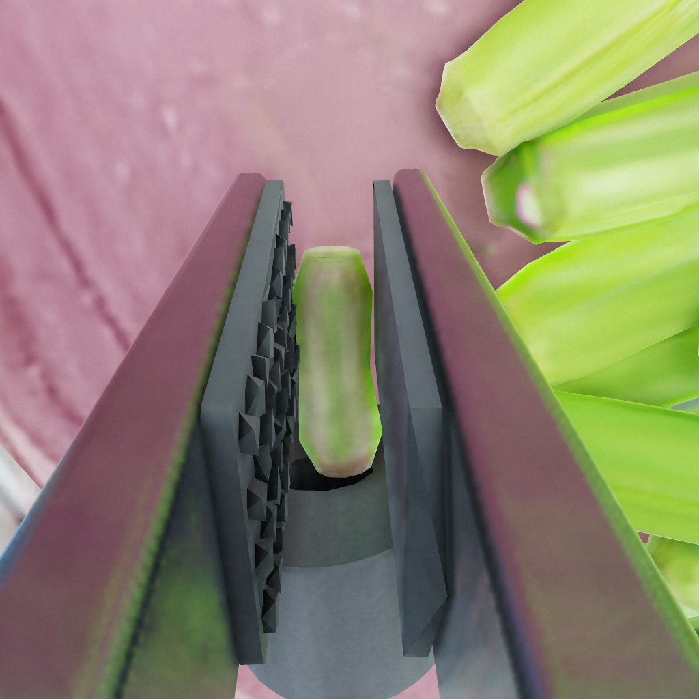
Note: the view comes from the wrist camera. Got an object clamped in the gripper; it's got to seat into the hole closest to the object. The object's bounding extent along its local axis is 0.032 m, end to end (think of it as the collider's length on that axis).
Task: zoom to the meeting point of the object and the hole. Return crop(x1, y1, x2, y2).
crop(220, 160, 610, 550)
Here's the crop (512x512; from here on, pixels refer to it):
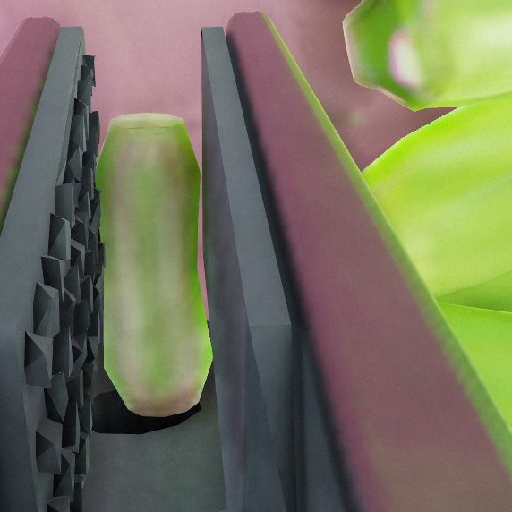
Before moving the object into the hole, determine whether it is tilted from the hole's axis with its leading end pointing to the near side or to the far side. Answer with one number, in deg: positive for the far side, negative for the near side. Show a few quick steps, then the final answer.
If it were straight, the object would be seen about 50° from end-on
It's seen about 56° from end-on
Its back end leans 56 - 50 = 6° to the far side, so its leading end points to the near side
=> -6
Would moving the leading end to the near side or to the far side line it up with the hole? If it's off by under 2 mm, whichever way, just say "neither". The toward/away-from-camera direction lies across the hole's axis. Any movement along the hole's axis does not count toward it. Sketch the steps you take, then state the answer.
Leading end at (163, 401), hole at (137, 409)
Gap along the axis ≈ 1.1 mm
Pushed straight in, it lands at (164, 408)
Its miss has a component of 3.5 px to the near side
Scale that way ≈ 5.99 px/mm
Offset = 3.5 / 5.99 = 0.6 mm
=> neither
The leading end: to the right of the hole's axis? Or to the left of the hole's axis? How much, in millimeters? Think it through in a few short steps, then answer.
Leading end at (163, 401), hole at (137, 409)
Gap along the axis ≈ 1.1 mm
Pushed straight in, it lands at (164, 408)
Its miss has a component of 25.9 px right
Scale that way ≈ 9.12 px/mm
Offset = 25.9 / 9.12 = 2.8 mm
=> right, 2.8 mm
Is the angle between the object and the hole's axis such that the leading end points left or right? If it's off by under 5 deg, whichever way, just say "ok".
ok
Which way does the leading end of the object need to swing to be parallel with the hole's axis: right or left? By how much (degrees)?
right, 1 deg
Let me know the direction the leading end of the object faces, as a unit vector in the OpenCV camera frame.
[0.09, 0.91, 0.42]
